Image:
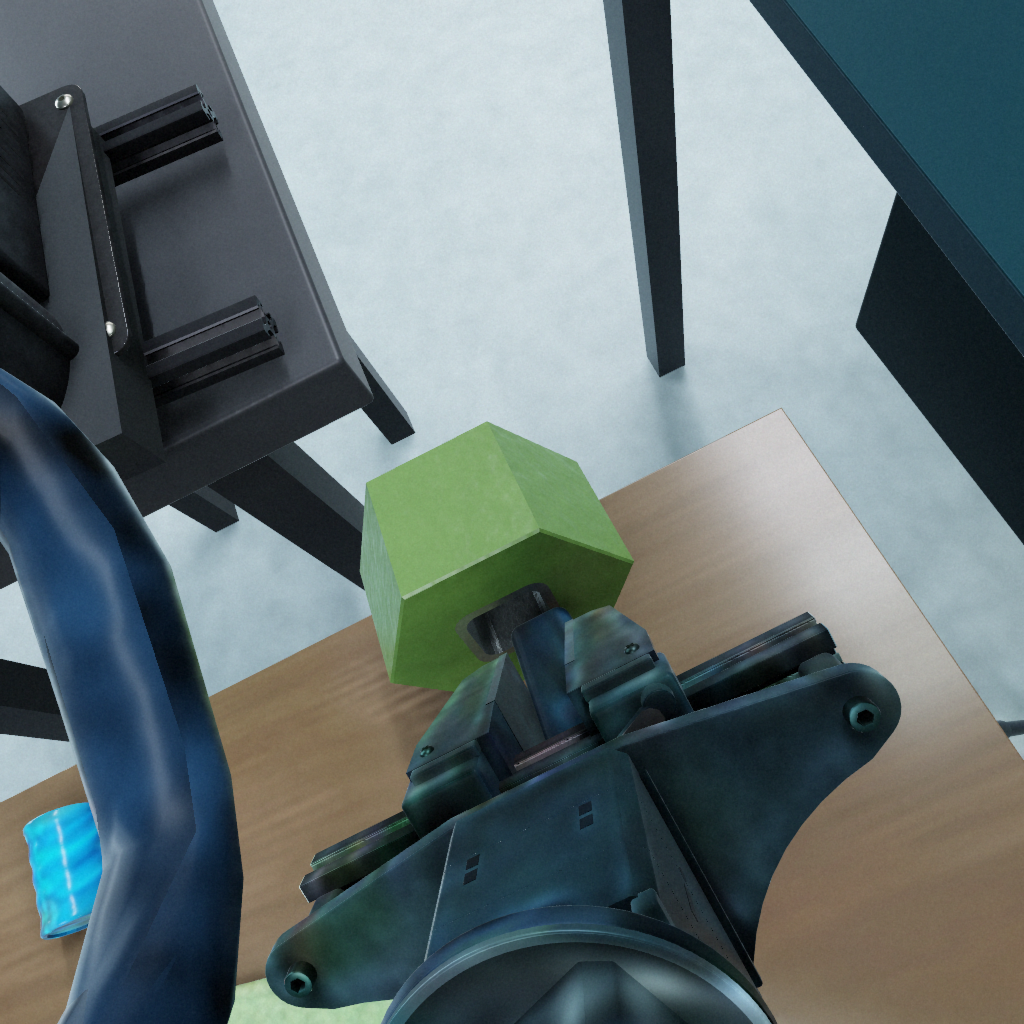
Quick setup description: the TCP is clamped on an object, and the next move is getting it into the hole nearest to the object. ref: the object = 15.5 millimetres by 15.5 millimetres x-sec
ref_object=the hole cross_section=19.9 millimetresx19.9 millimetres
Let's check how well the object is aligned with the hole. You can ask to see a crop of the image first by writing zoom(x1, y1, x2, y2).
zoom(420, 540, 690, 810)
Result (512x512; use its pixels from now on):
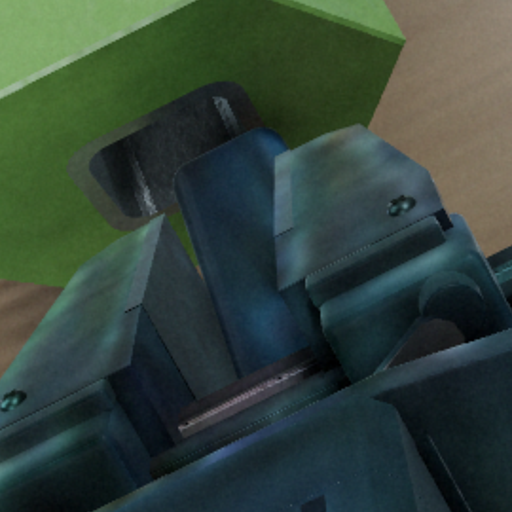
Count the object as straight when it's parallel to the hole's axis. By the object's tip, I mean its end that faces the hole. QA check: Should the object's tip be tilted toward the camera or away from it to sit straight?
The tip should be tilted 6° toward the camera.
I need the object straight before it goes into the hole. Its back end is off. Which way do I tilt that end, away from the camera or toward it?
Away from the camera.
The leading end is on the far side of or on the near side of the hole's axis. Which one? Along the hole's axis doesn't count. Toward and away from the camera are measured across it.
far side
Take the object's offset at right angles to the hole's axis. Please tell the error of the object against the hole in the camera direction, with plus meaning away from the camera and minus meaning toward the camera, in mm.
+3 mm
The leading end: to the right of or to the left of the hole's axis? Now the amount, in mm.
right, 7 mm
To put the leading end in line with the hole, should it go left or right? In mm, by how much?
left, 7 mm
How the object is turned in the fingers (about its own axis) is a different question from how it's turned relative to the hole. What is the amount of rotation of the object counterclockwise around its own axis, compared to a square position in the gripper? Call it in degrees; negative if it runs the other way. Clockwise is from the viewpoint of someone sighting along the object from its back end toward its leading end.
-1
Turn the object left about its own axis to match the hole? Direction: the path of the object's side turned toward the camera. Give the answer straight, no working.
no
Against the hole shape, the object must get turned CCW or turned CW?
CW
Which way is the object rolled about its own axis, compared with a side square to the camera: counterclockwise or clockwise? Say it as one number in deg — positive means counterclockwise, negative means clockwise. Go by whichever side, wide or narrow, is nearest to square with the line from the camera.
10
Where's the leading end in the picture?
(236, 168)
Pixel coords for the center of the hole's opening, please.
(175, 159)
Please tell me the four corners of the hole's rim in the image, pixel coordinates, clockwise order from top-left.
(79, 159), (221, 88), (263, 159), (132, 224)
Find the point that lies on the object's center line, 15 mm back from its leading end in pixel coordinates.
(271, 260)
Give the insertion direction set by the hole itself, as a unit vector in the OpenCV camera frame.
[-0.33, -0.70, 0.63]
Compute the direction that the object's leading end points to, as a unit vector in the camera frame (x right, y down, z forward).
[-0.26, -0.65, 0.71]
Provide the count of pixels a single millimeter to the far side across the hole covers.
4.1
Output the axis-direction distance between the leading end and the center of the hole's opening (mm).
3 mm
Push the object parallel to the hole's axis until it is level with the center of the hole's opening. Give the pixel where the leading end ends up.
(227, 148)
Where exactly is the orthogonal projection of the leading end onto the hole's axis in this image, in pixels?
(183, 179)
